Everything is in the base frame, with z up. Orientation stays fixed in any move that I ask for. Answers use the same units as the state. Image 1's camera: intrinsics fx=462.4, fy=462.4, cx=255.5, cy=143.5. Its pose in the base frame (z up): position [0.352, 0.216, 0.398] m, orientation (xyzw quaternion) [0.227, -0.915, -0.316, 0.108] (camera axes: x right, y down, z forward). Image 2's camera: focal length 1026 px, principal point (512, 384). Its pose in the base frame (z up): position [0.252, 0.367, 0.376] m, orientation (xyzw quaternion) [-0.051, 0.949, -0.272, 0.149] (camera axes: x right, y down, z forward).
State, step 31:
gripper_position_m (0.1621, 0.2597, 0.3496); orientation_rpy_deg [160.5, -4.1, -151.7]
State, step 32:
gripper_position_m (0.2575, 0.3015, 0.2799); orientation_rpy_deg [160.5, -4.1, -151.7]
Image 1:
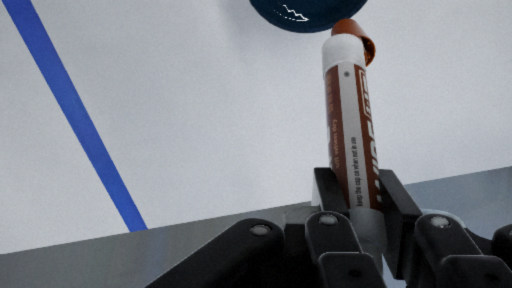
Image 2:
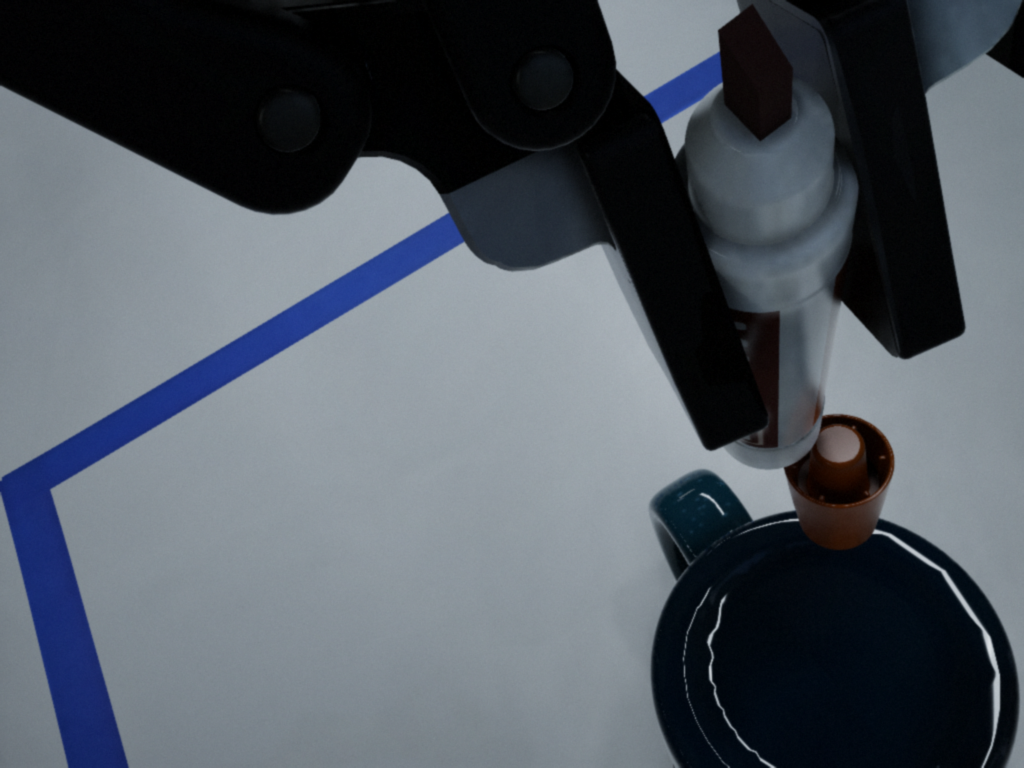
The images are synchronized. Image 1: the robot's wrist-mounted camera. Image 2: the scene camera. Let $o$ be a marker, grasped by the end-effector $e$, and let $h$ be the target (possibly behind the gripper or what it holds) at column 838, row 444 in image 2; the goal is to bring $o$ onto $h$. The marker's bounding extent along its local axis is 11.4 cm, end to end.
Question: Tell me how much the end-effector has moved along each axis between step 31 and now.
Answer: (0.0954, 0.0418, -0.0697)

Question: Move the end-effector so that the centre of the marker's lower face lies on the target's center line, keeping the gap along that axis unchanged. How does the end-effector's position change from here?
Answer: (-0.0118, 0.0024, 0.0000)

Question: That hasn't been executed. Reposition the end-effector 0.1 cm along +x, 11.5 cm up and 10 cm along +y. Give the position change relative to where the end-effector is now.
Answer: (0.0010, 0.1000, 0.1150)
